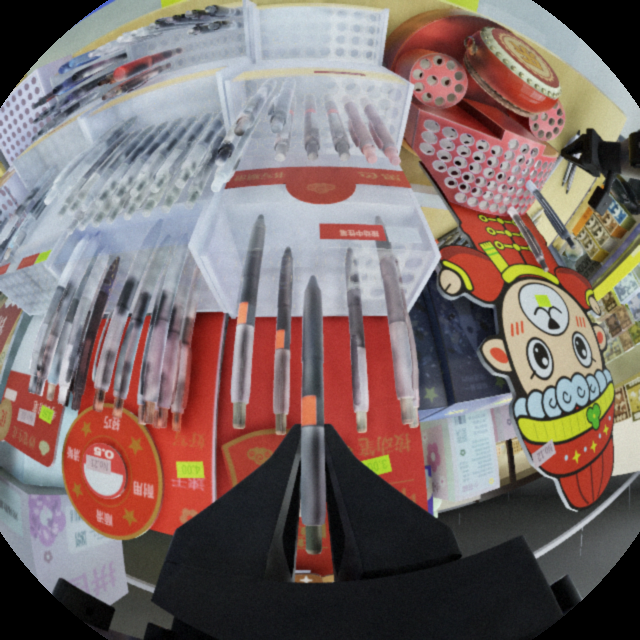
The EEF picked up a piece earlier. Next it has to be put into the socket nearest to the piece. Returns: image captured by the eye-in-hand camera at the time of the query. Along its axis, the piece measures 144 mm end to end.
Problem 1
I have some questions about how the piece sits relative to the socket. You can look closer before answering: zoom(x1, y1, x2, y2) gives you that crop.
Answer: zoom(240, 240, 340, 340)
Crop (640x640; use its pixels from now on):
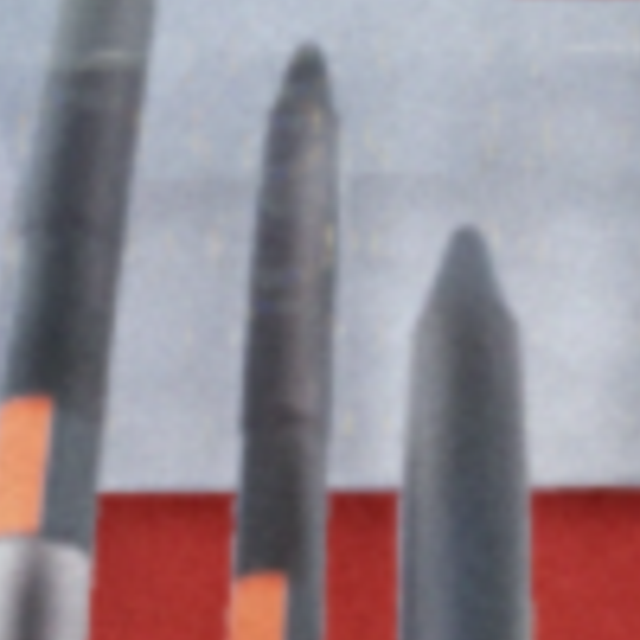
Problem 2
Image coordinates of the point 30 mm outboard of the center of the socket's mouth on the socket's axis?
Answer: (434, 396)
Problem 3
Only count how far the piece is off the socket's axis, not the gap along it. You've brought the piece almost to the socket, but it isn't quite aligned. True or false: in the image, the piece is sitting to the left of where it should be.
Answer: False
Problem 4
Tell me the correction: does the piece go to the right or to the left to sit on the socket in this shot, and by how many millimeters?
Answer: To the left, 3 millimeters
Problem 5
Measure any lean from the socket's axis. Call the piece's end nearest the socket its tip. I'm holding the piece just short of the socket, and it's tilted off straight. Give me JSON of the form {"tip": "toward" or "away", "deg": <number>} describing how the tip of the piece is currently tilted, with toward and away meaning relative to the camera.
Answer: {"tip": "away", "deg": 7}
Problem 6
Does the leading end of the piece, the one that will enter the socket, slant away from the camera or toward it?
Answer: away
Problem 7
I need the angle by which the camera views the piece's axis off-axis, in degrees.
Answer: 44°
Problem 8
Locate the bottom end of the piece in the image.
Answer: (466, 233)
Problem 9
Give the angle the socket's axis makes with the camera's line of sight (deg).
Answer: 48°
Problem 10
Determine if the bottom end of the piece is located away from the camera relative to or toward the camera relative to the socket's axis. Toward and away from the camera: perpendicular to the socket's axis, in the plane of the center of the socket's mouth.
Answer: away
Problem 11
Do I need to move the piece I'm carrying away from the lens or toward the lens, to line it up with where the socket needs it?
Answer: I need to move it toward the lens.
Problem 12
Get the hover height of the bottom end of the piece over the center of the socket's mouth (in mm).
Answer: 9 mm
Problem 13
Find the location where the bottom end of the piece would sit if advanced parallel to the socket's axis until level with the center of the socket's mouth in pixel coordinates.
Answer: (465, 162)
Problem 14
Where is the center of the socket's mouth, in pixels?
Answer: (433, 137)
